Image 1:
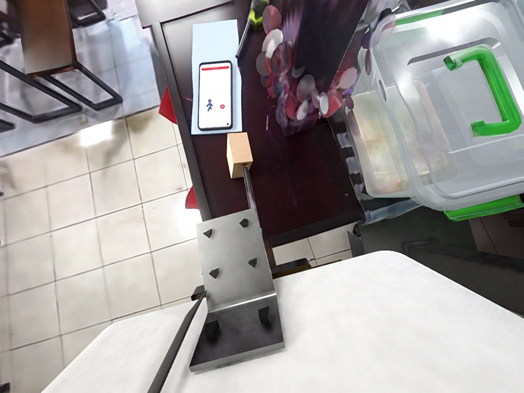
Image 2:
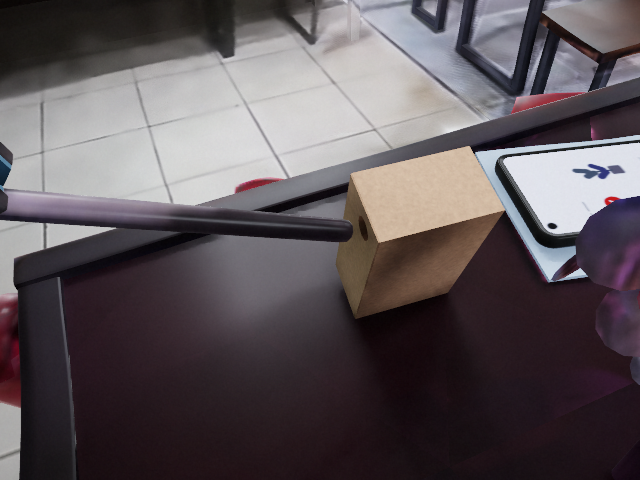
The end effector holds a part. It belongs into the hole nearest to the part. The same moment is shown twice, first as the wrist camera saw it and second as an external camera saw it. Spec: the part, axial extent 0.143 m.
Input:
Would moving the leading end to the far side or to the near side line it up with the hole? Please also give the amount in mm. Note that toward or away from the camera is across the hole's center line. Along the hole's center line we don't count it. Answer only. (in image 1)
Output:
1 mm to the far side
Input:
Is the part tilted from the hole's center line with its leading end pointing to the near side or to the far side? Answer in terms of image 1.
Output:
Far side
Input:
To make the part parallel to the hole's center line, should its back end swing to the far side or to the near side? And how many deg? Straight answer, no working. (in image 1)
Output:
25 deg to the far side
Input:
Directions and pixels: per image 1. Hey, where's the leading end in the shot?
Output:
(245, 167)
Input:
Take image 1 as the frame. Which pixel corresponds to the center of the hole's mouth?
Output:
(244, 164)
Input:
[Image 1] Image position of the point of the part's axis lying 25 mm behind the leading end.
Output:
(247, 179)
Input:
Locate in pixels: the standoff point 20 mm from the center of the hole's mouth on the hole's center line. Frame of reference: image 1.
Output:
(246, 176)
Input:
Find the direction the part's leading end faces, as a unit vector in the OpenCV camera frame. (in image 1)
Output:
[-0.20, -0.82, 0.54]
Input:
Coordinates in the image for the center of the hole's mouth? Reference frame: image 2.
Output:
(363, 228)
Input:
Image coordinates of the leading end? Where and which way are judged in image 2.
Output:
(348, 231)
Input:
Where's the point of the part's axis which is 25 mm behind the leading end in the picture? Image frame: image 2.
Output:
(286, 226)
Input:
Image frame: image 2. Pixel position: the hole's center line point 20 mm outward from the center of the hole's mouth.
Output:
(311, 241)
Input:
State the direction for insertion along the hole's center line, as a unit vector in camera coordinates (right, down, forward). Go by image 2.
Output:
[0.95, -0.24, 0.18]
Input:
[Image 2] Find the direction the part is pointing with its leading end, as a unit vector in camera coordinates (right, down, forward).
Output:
[0.87, 0.06, 0.48]
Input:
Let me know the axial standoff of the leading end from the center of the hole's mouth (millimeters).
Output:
6
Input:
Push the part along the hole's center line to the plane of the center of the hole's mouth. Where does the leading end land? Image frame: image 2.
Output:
(363, 227)
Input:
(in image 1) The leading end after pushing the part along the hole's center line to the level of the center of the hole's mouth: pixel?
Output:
(244, 164)
